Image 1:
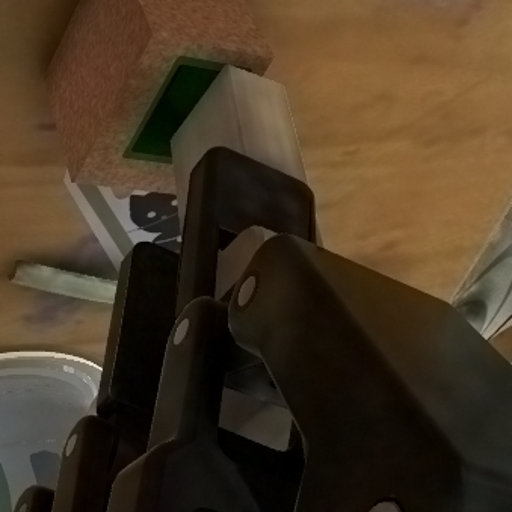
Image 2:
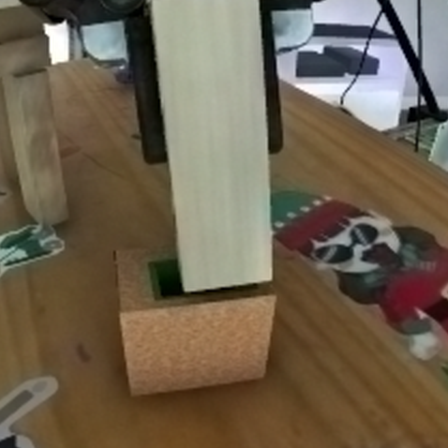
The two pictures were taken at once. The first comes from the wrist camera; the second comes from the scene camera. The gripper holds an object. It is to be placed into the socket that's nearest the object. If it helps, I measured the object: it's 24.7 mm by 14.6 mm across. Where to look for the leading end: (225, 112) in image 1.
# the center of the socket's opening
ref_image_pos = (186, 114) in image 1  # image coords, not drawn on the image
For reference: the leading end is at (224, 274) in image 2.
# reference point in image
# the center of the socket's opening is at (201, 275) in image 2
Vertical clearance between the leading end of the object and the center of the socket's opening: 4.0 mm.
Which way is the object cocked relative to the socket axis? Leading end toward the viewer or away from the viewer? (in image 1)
away
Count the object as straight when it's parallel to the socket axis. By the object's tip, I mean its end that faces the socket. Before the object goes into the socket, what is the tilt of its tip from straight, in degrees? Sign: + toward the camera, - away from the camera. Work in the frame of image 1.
-4.9°
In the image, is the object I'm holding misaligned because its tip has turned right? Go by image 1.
Yes
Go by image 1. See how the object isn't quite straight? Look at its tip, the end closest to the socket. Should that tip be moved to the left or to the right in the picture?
Left
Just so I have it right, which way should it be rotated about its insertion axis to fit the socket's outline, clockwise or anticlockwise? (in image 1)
Anticlockwise
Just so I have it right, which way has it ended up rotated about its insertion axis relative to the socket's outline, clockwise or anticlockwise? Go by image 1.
Clockwise
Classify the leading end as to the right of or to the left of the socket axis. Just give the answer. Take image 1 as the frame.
right
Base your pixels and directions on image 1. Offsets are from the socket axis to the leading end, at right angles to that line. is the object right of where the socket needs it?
yes
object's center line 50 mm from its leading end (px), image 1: (259, 303)
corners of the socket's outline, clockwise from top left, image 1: (179, 63), (244, 75), (192, 159), (130, 151)
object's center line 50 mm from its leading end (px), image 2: (210, 97)
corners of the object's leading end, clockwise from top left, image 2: (179, 268), (260, 257), (272, 281), (183, 293)
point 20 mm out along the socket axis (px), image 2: (202, 217)
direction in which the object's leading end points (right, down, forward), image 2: [0.10, 0.89, 0.45]
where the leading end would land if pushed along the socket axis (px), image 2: (223, 285)
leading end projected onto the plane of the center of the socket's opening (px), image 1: (220, 100)
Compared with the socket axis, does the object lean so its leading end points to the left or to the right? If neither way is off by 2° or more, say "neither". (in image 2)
right
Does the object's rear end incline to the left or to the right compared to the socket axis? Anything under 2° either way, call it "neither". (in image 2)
left
